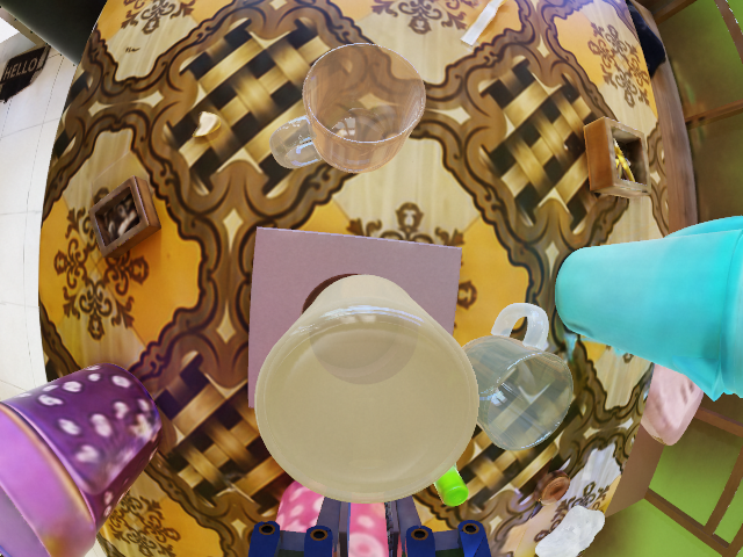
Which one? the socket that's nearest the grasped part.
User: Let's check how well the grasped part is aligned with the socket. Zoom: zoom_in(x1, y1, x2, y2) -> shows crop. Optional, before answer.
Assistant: zoom_in(200, 230, 440, 470)
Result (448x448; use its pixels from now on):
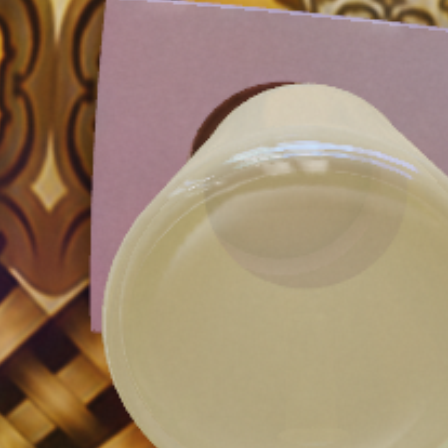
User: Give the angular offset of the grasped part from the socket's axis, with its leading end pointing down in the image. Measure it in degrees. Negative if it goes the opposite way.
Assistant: +0.2
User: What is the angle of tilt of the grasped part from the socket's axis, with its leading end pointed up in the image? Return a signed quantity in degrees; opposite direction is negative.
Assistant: -0.2
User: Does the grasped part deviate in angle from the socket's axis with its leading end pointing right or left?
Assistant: right
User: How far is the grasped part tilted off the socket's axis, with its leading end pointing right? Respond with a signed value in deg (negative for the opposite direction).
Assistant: +4.5
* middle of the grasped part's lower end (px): (305, 192)
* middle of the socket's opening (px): (283, 181)
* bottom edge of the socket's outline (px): (284, 275)
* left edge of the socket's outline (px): (184, 182)
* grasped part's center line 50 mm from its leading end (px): (307, 229)
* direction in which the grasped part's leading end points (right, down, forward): [-0.03, -0.05, 1.00]
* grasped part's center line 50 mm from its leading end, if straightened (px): (321, 229)
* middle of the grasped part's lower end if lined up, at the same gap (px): (287, 196)
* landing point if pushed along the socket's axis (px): (299, 177)
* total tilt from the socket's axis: 4.5°
